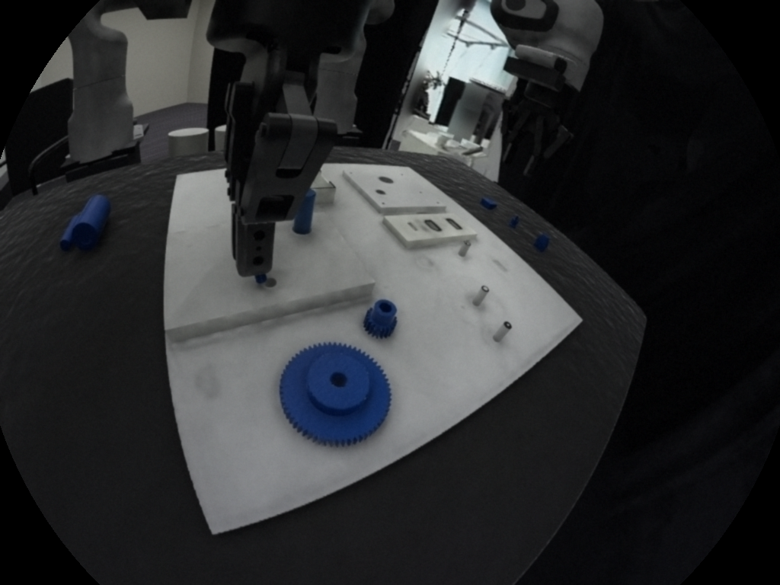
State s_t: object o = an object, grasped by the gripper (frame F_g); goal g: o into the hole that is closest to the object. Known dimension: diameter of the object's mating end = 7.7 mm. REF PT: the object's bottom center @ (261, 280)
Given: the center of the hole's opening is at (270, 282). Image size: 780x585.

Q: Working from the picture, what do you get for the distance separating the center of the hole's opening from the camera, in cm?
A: 19.7 cm
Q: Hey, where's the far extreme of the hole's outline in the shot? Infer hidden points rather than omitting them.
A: (269, 277)
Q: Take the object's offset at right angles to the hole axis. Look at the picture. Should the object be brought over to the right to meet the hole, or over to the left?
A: right
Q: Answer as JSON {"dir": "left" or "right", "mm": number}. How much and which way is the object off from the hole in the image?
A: {"dir": "left", "mm": 6}
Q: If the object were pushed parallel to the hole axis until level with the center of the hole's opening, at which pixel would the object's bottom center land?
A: (261, 281)
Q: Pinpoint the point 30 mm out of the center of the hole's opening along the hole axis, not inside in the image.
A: (269, 246)
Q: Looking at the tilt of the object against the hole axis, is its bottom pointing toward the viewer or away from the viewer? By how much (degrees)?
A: Can't tell exactly from this view: somewhere between 18.0° toward and 11.0° away. A closer look or another angle would help.
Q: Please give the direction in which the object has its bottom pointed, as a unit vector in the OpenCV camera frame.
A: [-0.06, 0.73, 0.68]
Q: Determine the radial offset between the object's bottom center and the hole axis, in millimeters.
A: 6
